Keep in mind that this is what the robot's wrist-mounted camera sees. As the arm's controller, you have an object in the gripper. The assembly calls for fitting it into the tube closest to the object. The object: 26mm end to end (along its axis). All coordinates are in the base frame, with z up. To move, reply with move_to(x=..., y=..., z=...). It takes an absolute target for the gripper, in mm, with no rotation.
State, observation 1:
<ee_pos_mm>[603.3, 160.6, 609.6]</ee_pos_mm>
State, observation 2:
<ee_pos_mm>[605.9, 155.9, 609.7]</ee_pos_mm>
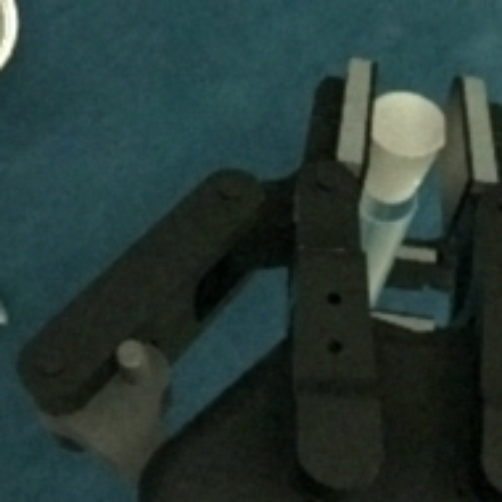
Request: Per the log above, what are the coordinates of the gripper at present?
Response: [605.9, 155.9, 609.7]

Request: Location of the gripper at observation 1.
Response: [603.3, 160.6, 609.6]
